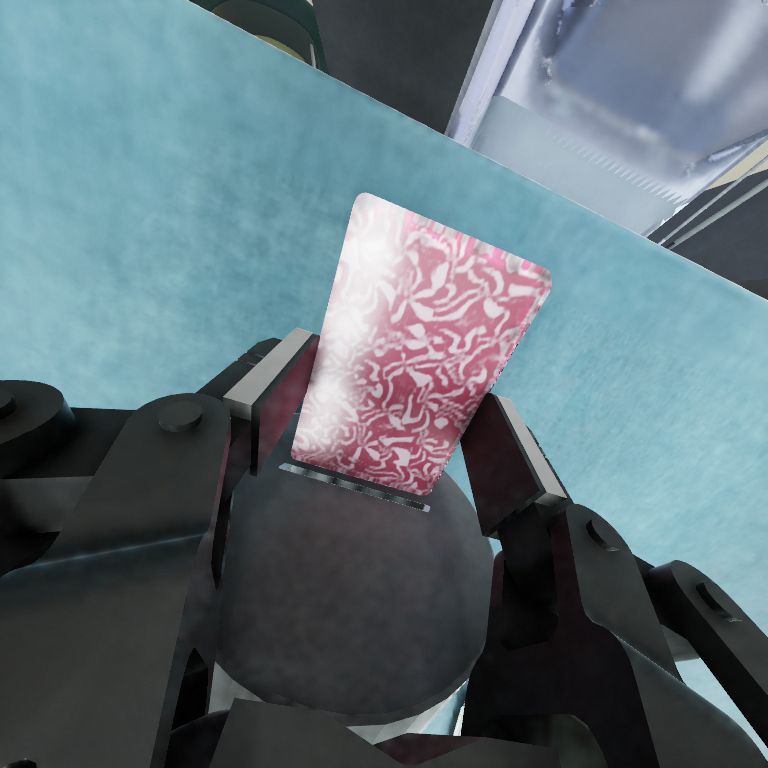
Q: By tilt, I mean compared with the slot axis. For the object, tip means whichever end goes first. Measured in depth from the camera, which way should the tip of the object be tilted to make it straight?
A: Toward the camera

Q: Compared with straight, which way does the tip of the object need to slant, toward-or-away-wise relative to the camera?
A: Toward the camera

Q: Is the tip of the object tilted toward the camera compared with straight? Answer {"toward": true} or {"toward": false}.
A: {"toward": false}
